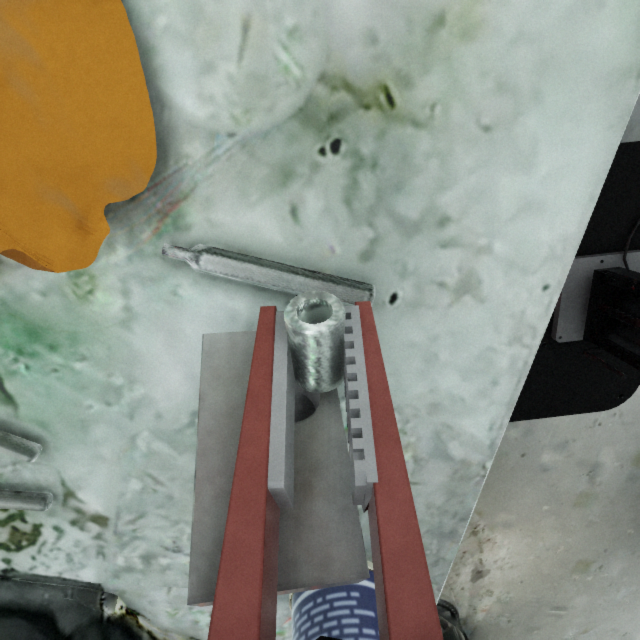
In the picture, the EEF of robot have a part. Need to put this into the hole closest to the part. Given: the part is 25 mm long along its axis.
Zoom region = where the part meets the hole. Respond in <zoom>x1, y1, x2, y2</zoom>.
<zoom>240, 280, 440, 480</zoom>
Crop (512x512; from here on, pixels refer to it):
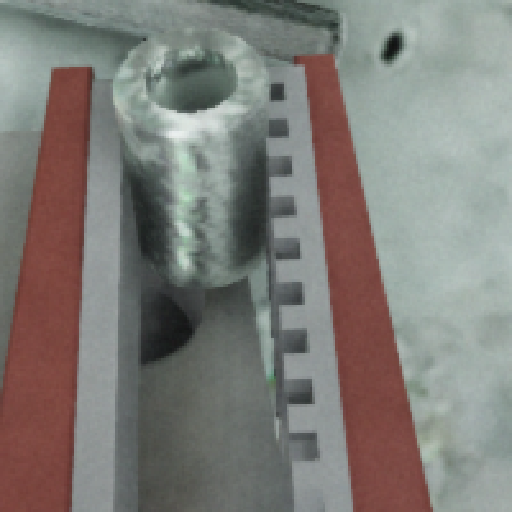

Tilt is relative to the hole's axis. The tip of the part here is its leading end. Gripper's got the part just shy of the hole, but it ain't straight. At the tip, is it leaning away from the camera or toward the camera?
Toward

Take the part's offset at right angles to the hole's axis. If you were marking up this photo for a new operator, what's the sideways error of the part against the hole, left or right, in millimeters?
Right, 8.2 mm

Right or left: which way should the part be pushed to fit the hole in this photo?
It should be pushed to the left.

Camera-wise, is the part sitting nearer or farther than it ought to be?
farther

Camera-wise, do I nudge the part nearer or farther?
nearer

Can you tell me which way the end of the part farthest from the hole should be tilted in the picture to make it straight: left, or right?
Right

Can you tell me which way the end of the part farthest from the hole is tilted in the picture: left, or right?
Left

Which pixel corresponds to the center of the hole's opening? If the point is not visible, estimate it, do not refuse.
(124, 297)

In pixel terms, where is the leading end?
(203, 239)

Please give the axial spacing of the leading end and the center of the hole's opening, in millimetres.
12.6

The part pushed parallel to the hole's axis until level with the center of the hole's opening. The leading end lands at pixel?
(196, 293)
